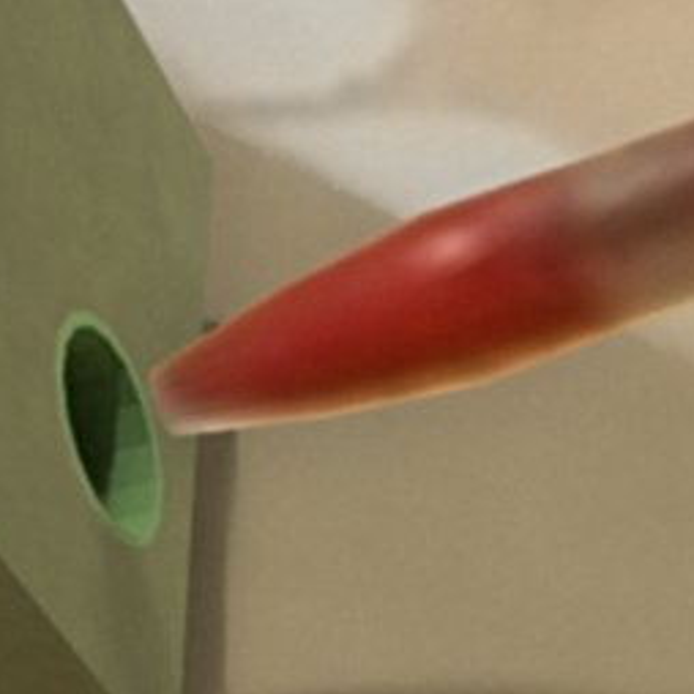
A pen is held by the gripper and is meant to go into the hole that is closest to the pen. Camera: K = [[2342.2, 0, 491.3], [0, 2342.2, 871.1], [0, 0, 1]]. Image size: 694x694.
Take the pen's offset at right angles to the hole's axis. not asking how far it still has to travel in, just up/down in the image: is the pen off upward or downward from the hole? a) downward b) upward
b
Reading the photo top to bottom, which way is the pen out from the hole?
Toward the top
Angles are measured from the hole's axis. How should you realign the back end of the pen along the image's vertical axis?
Tilt it down
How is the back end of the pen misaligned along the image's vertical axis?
Tilted up
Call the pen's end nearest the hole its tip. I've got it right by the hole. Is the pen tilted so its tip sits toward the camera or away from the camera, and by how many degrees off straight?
Tip away from the camera, 2.0°
